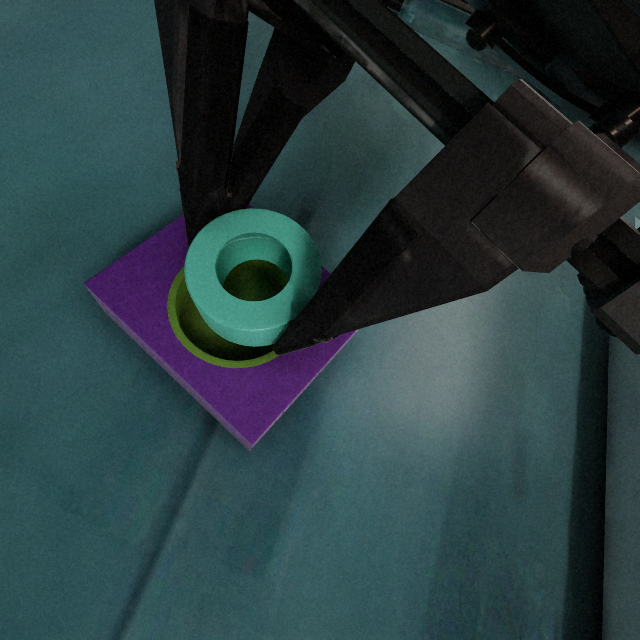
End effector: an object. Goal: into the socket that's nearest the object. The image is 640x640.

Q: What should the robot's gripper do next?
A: Swing the object's upper end 5 degrees right and 4 degrees away from the camera, pivoting on its leading end. Shift the object 6.1 mm left and 3.1 mm towards the camera. Then push it straight in.

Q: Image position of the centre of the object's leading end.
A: (256, 289)

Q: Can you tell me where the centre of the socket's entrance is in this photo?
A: (238, 302)

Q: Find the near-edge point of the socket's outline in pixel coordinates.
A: (233, 360)

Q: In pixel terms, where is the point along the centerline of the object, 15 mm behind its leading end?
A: (254, 271)

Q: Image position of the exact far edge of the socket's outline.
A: (243, 251)

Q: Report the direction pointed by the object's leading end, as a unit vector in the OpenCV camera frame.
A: [-0.11, 0.31, 0.94]

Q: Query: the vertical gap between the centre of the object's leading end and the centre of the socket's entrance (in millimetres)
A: 6.1 mm

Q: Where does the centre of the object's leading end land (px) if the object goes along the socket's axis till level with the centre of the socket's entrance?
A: (256, 296)

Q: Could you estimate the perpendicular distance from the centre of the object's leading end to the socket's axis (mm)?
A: 6.9 mm

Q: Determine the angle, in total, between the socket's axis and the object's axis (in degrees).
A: 7 degrees
